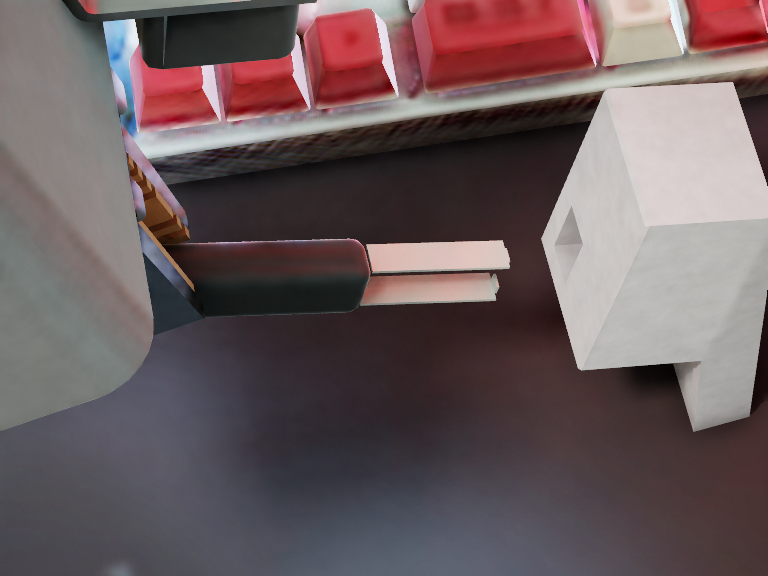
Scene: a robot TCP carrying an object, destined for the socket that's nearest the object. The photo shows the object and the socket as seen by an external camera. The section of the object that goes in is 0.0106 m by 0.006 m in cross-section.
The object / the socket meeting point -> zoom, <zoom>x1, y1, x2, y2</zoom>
<zoom>320, 30, 660, 370</zoom>
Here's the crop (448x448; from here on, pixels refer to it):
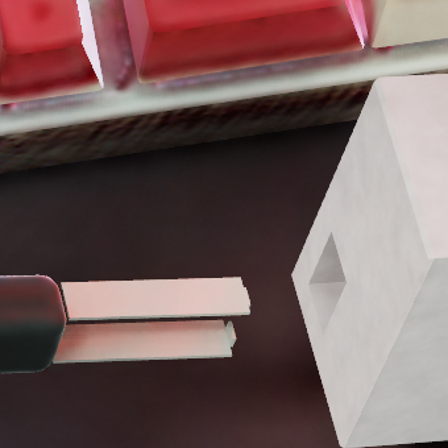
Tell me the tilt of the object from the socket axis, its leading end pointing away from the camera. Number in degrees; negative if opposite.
1
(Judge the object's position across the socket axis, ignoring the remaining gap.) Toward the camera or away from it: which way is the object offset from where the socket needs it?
Toward
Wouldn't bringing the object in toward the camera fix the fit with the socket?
No
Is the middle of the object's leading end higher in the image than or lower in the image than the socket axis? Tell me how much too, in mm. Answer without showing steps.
Lower, 3.9 mm
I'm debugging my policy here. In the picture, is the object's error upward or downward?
Downward
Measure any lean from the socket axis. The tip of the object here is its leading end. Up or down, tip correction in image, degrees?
Up 2°
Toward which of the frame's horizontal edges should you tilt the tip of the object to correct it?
Toward the top edge
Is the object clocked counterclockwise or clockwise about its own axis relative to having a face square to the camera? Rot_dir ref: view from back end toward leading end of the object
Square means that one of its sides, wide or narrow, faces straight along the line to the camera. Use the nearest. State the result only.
Counterclockwise
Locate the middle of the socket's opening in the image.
(327, 283)
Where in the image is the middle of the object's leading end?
(239, 317)
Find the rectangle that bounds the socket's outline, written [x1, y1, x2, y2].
[308, 230, 346, 335]
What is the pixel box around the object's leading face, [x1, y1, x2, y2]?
[225, 277, 253, 356]
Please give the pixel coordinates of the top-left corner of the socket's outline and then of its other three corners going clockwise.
(331, 230), (346, 282), (322, 335), (308, 284)
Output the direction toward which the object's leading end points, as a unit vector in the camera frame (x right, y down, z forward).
[0.96, -0.03, 0.29]
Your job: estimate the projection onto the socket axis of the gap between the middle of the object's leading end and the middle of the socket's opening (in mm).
15.4 mm
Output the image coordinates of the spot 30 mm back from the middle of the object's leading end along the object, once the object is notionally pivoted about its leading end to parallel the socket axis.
(32, 331)
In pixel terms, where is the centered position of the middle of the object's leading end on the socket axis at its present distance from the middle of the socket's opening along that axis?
(224, 290)
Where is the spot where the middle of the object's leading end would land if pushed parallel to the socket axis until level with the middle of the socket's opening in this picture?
(343, 309)
